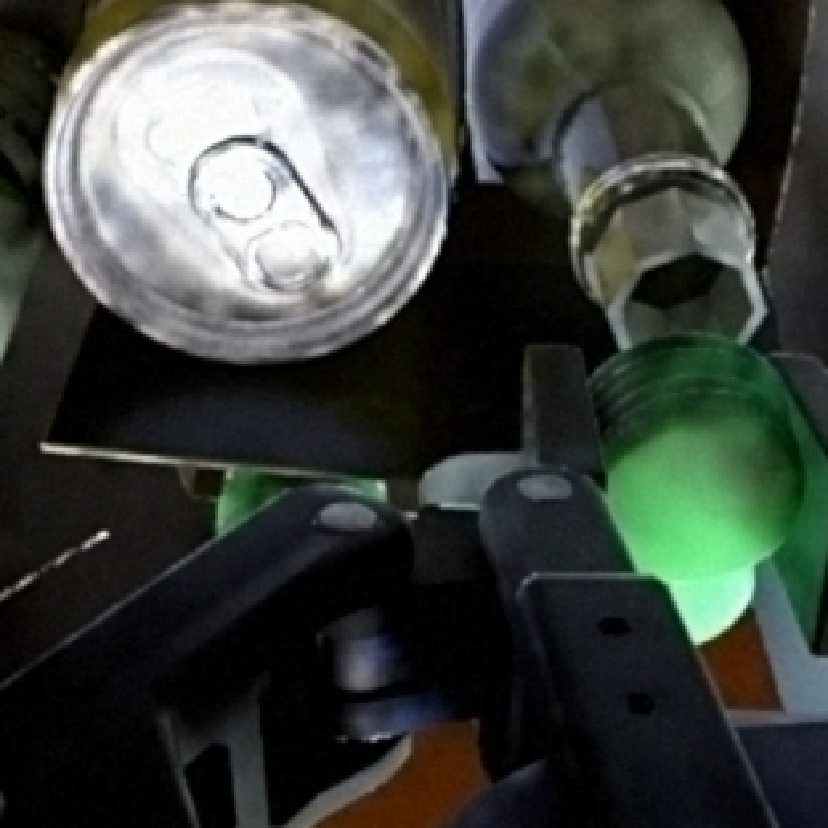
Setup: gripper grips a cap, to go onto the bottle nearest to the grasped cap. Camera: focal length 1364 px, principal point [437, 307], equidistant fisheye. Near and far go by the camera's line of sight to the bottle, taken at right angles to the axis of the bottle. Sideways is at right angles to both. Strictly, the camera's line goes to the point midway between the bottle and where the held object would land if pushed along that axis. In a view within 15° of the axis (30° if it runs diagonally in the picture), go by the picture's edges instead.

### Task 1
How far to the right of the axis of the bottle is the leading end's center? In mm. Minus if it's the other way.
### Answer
-4.7

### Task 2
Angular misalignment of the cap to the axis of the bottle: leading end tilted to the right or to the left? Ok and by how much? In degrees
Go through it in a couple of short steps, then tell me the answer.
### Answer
Leading end at [678, 413]
10 mm back along its center line: [689, 466]
If it were straight, that would be at [693, 466]
The difference has a component of 4.7 px to the left
At about 8.74 px/mm, that's 4.7 / 8.74 = 0.5 mm
Its rear end leans asin(0.5 / 10) = 3° that way, so its leading end points to the right
=> Right, 3 deg

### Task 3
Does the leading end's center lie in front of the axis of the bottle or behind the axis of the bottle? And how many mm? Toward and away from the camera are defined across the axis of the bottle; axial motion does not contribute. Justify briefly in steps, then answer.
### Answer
Leading end at [678, 413], bottle at [687, 313]
Gap along the axis ≈ 13.7 mm
Pushed straight on, it lands at [659, 348]
Its miss has a component of 25.0 px away from the viewer
Scale that way ≈ 6.38 px/mm
Offset = 25.0 / 6.38 = 3.9 mm
=> Behind, 3.9 mm
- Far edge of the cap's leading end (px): [702, 488]
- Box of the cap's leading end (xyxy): [573, 326, 782, 493]
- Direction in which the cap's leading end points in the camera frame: [0.02, -0.55, 0.84]
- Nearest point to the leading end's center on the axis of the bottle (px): [708, 376]
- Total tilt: 3 deg
